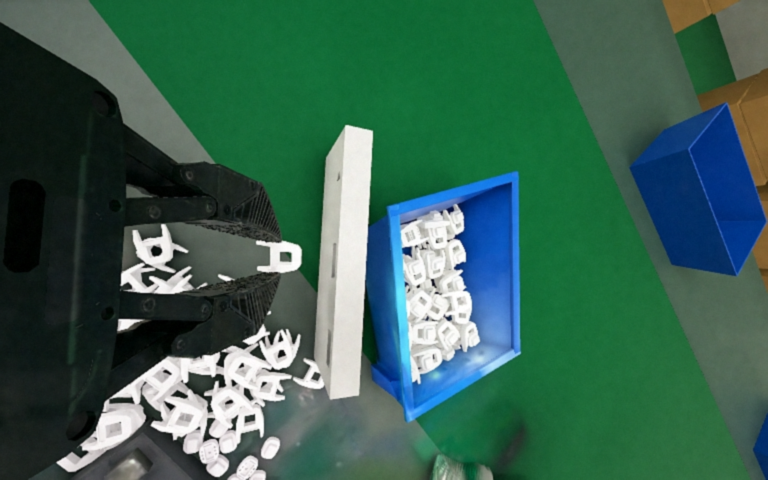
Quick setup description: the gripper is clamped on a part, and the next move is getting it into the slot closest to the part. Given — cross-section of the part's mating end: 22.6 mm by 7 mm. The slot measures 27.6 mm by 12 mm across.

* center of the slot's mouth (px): (333, 260)
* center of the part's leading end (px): (300, 257)
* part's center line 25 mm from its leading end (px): (264, 256)
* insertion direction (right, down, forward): [0.93, 0.06, 0.37]
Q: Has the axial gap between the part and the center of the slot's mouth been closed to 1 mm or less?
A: no
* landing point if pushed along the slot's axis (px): (336, 258)
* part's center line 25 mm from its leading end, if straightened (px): (262, 256)
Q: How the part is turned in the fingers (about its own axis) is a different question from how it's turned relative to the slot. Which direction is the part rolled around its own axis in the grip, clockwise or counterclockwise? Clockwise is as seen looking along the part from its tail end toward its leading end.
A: clockwise
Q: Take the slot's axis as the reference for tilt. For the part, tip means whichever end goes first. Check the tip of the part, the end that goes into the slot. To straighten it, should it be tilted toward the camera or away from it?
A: Away from it
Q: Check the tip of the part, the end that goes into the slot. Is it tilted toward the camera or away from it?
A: Toward the camera
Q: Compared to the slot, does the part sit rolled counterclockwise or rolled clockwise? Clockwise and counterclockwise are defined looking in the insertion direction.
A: clockwise
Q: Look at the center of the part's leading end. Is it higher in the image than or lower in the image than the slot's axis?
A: higher
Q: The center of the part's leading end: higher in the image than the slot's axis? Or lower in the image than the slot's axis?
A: higher
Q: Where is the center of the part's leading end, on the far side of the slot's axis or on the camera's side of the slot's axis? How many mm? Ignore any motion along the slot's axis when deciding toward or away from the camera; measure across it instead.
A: Hard to tell from this view: probably between 15.0 mm to the camera's side and 1.0 mm to the far side. I'd look again from closer, or from another side.
